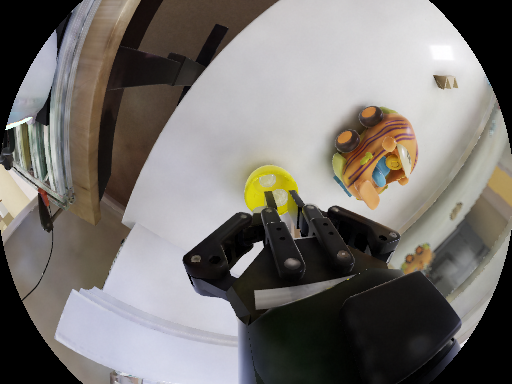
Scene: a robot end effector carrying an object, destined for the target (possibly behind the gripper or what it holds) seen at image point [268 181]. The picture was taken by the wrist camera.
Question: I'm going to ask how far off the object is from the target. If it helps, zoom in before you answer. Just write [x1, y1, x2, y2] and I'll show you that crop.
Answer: [220, 130, 320, 230]
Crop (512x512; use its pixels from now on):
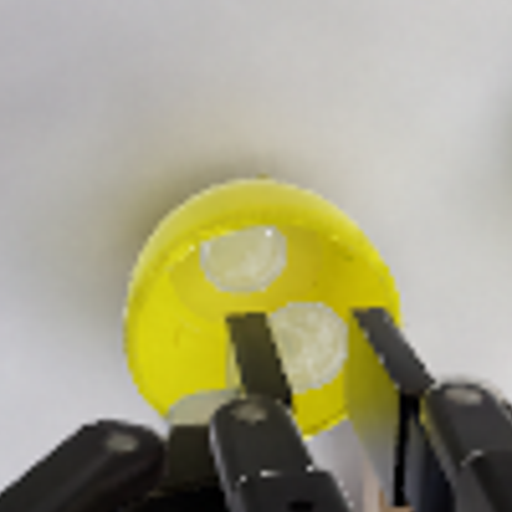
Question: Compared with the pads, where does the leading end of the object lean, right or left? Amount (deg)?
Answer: Can't tell exactly from this view: somewhere between 19.0 deg left and 13.0 deg right. I'd look again from closer, or from another side.
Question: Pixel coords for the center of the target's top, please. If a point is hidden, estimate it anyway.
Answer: (245, 264)
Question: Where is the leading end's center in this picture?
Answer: (298, 339)
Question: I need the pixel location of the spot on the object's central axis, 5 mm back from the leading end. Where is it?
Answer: (302, 355)
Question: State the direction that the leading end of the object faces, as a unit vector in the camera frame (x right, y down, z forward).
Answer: [-0.07, -0.58, 0.81]
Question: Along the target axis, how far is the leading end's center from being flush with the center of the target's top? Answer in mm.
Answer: 34 mm
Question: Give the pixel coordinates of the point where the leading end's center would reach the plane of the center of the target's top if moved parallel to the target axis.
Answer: (271, 255)
